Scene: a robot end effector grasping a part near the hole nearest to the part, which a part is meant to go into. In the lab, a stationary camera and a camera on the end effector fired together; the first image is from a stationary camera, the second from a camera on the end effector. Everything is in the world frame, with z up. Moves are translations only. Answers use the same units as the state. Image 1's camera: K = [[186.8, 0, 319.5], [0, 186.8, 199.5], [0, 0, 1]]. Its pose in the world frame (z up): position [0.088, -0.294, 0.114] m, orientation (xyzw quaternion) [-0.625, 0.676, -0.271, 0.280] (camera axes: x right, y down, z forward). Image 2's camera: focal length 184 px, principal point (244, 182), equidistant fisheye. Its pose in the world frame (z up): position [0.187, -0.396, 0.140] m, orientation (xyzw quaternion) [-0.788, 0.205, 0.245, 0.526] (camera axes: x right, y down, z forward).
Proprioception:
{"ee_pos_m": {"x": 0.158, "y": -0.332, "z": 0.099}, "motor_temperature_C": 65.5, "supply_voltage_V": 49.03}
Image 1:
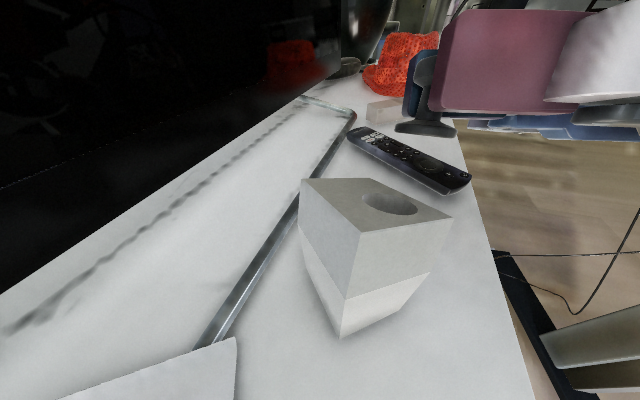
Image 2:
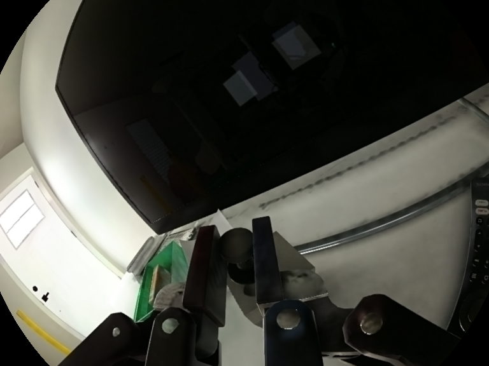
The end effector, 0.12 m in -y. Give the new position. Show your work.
Now at {"x": 0.158, "y": -0.332, "z": 0.099}
Move by {"x": 0.000, "y": -0.120, "z": 0.000}
x: 0.158 + 0.000 = 0.158
y: -0.332 - 0.120 = -0.452
z: 0.099 + 0.000 = 0.099
Final answer: {"x": 0.158, "y": -0.452, "z": 0.099}
